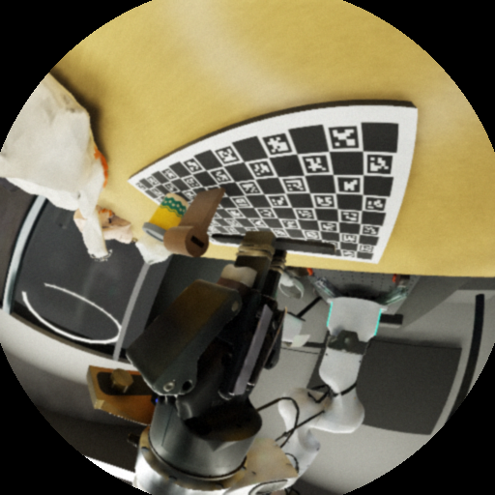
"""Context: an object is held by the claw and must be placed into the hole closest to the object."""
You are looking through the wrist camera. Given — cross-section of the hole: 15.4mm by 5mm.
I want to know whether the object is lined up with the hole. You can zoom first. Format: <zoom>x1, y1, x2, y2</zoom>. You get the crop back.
<zoom>150, 190, 250, 290</zoom>
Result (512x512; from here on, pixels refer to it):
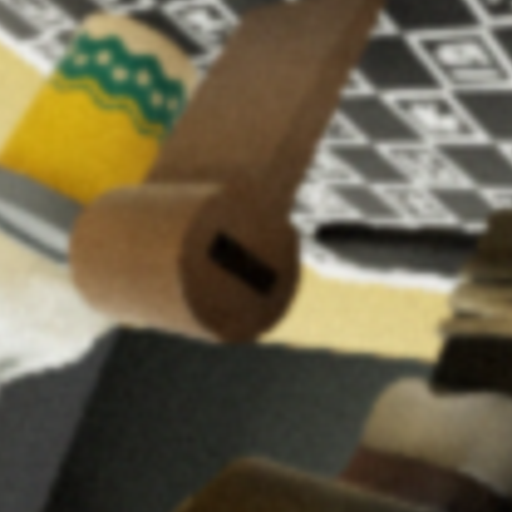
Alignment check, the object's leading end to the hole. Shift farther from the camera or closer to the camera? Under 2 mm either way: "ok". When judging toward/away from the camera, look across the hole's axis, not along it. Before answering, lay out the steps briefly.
Leading end at (330, 242), hole at (243, 265)
Gap along the axis ≈ 1.4 mm
Pushed straight in, it lands at (325, 242)
Its miss has a component of 79.7 px farther from the camera
Scale that way ≈ 4.45 px/mm
Offset = 79.7 / 4.45 = 17.9 mm
Answer: closer
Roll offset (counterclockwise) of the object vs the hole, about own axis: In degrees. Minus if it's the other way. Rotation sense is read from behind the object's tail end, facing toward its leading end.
7
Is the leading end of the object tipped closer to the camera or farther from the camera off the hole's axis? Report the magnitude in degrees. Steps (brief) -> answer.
Leading end at (330, 242)
30 mm back along its center line: (458, 255)
If it were straight, that would be at (458, 251)
The difference has a component of 0.3 px farther from the camera
At about 4.12 px/mm, that's 0.3 / 4.12 = 0.1 mm
Its tail end leans asin(0.1 / 30) = 0° that way
Answer: 0 deg
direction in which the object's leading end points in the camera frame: [-0.79, -0.10, 0.61]
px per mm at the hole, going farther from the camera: 4.8
